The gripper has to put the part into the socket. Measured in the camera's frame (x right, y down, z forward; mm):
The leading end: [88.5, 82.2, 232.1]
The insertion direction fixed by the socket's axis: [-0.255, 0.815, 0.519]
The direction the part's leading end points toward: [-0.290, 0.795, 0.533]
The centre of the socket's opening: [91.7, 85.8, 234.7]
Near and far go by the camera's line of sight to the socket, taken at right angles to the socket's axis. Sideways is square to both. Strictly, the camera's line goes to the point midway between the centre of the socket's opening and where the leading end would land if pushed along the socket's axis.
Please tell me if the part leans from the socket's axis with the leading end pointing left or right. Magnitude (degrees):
left, 2 degrees
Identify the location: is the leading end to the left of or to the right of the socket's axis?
left
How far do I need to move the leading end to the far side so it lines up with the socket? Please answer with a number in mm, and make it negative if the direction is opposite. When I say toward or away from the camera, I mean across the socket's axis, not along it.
3
